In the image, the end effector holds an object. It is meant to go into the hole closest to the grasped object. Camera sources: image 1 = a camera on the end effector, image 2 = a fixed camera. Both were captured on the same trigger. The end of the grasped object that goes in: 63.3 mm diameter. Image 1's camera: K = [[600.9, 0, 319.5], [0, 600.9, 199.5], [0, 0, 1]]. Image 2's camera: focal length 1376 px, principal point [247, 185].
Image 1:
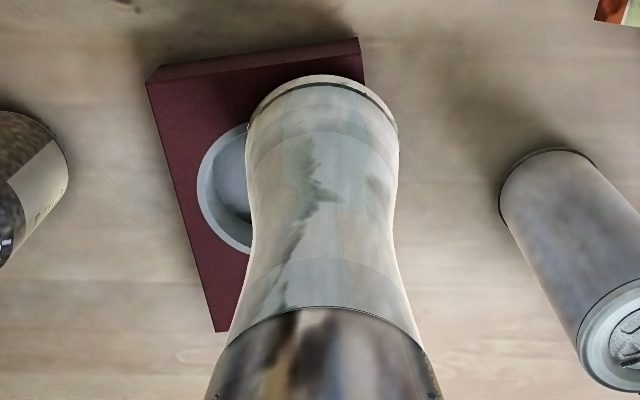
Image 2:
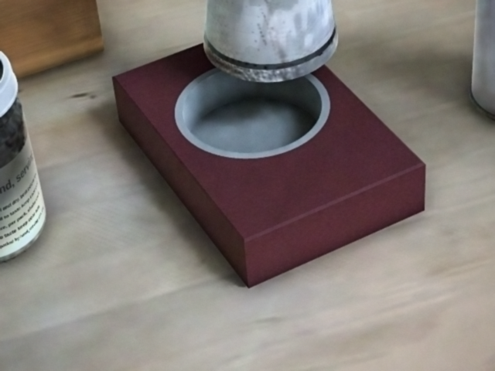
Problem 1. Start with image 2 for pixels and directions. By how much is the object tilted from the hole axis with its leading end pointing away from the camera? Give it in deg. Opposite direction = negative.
1.1
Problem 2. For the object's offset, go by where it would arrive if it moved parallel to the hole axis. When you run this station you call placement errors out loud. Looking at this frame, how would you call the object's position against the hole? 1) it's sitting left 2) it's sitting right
2
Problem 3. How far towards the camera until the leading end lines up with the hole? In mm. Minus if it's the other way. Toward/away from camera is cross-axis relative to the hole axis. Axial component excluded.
32.1
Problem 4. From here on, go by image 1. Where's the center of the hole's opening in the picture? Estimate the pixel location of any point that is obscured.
[276, 193]
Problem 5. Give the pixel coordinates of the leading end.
[322, 149]
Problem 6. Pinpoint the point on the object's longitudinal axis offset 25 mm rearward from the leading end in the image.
[322, 176]
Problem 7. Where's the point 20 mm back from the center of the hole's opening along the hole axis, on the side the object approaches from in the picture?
[273, 215]
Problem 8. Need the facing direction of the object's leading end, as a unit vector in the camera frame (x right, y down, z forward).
[0.00, -0.48, 0.87]
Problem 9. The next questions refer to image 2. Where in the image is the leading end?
[270, 40]
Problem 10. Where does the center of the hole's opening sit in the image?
[252, 107]
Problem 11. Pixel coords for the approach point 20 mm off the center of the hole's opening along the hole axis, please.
[249, 72]
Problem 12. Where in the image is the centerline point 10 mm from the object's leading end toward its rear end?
[269, 23]
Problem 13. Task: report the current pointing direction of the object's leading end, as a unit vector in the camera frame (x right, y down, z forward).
[0.06, 0.72, 0.69]
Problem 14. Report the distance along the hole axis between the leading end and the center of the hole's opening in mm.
13.3 mm
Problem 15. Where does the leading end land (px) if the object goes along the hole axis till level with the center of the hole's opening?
[272, 63]
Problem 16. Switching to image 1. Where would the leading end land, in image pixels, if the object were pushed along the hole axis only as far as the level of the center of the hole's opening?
[322, 137]
